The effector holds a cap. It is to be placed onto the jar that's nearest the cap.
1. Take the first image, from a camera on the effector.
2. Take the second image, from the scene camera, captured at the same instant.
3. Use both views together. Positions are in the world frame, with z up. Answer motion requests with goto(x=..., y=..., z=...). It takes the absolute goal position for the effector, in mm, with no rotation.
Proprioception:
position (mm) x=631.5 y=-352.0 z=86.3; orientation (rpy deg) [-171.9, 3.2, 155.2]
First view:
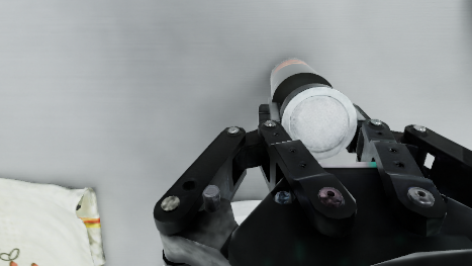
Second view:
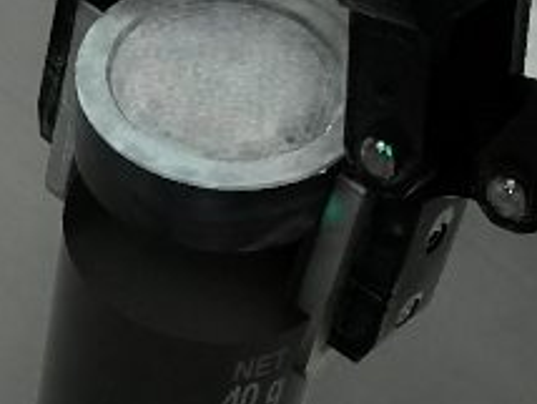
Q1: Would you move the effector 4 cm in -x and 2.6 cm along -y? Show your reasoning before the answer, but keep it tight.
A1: Now at x=631.5 y=-352.0 z=86.3
Move by x=-40.0 y=-26.0 z=0.0
x: 631.5 - 40.0 = 591.5
y: -352.0 - 26.0 = -378.0
z: 86.3 + 0.0 = 86.3
=> goto(x=591.5, y=-378.0, z=86.3)
